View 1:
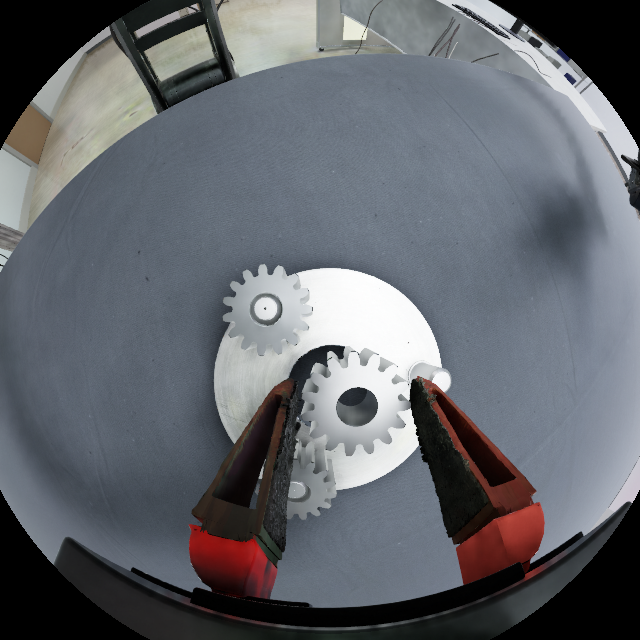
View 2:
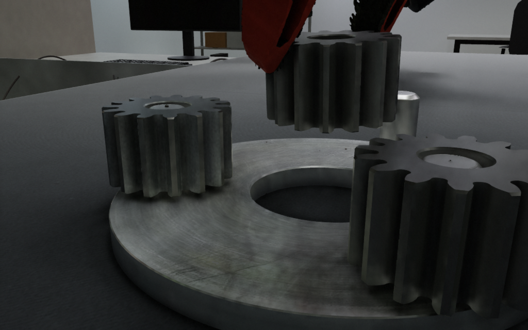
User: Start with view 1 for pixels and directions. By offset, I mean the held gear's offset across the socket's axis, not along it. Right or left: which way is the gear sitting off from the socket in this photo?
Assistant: right
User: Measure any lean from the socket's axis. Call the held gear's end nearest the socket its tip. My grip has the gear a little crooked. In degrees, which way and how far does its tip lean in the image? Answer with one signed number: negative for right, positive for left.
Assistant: -4°
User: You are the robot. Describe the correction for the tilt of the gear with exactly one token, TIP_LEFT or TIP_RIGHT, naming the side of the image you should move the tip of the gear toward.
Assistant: TIP_LEFT
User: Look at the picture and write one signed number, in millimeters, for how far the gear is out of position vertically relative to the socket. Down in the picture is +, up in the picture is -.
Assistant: -5.1 mm
